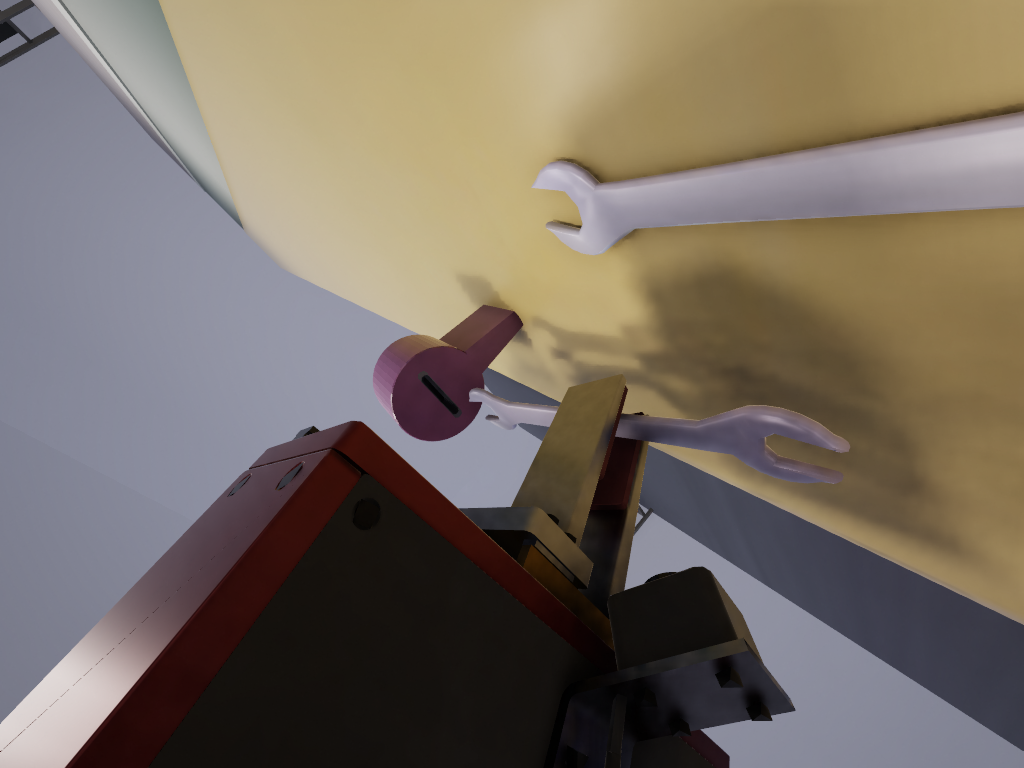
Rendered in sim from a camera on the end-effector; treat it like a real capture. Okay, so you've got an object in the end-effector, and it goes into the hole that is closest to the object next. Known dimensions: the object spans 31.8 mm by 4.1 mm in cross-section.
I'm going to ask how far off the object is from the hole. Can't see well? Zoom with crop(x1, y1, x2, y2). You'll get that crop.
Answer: crop(350, 300, 580, 530)
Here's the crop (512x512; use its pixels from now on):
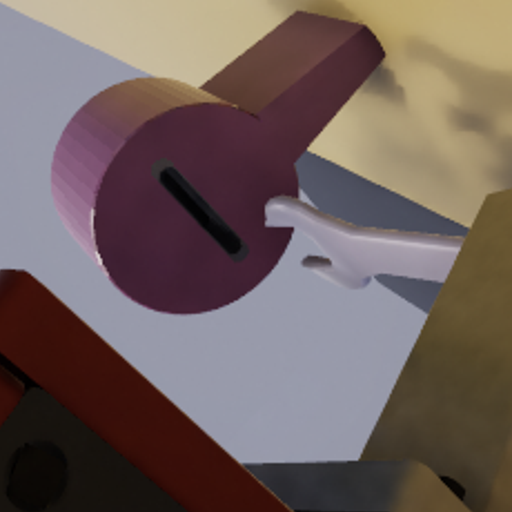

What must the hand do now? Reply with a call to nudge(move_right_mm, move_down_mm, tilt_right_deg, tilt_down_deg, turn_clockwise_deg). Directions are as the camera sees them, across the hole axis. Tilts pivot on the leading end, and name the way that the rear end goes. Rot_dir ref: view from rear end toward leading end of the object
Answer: nudge(-16.5, -6.0, -4, 13, -1)

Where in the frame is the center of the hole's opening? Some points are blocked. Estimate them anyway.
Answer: x=202, y=212

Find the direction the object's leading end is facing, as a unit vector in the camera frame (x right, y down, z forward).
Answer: [-0.57, -0.02, 0.82]

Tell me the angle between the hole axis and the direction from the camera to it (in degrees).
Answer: 28

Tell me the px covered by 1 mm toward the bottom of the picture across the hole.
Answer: 3.6

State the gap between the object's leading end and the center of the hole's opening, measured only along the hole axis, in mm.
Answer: 15.4

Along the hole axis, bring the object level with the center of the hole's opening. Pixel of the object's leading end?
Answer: x=260, y=222
